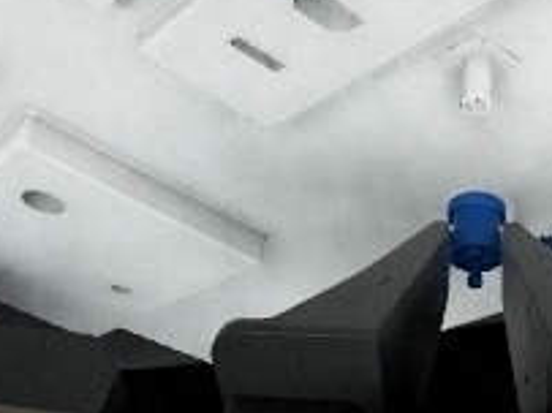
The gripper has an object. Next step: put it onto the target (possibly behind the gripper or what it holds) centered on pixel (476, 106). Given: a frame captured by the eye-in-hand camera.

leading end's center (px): (476, 206)
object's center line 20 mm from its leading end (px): (475, 278)
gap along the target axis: 30.9 mm
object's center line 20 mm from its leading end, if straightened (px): (475, 280)
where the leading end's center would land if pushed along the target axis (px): (478, 106)
